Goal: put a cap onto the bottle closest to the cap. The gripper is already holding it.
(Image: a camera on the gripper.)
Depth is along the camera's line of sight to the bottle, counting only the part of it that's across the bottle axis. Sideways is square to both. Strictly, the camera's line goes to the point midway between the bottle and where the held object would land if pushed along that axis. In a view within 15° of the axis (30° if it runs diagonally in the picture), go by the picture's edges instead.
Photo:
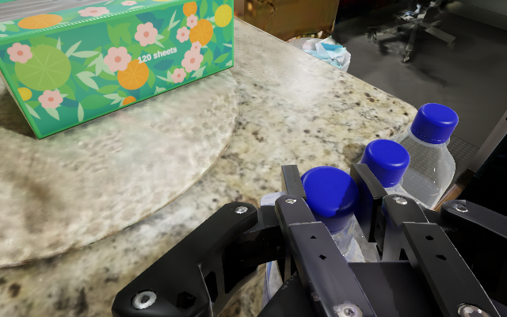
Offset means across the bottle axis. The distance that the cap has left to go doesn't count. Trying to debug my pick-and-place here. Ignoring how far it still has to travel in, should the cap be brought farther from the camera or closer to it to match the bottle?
Farther

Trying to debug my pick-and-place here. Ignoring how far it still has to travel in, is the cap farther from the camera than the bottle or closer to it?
Closer

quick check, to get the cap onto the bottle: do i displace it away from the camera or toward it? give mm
away from the camera, 4 mm

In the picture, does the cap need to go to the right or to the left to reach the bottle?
It needs to go to the right.

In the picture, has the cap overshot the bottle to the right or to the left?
It has overshot to the left.

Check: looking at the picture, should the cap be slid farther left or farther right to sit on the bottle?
Farther right

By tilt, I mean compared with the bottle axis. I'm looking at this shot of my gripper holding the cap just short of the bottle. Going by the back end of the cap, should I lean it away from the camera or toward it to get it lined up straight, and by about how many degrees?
Away from the camera, 7°
